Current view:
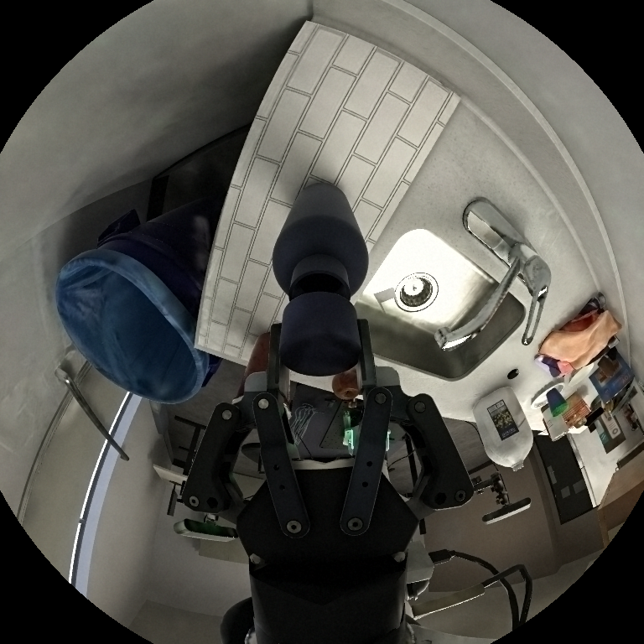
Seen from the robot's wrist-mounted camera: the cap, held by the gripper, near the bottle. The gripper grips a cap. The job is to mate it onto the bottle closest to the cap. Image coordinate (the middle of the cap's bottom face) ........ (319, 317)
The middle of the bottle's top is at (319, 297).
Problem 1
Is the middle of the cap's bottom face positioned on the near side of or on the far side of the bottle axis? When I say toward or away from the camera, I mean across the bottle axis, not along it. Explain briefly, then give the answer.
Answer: Leading end at (319, 317), bottle at (319, 297)
Gap along the axis ≈ 10.1 mm
Pushed straight on, it lands at (320, 307)
Its miss has a component of 9.5 px to the far side
Scale that way ≈ 1.37 px/mm
Offset = 9.5 / 1.37 = 6.9 mm
Final answer: far side
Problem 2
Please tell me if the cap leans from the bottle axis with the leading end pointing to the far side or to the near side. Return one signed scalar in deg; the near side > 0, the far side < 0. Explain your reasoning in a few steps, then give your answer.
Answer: If it were straight, the cap would be seen about 39° from end-on
It's seen about 49° from end-on
Its rear end leans 49 - 39 = 10° to the far side, so its leading end points to the near side
Final answer: +10
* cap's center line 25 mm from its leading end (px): (320, 354)
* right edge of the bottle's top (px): (350, 298)
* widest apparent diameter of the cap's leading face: 74 px
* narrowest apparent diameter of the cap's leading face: 48 px
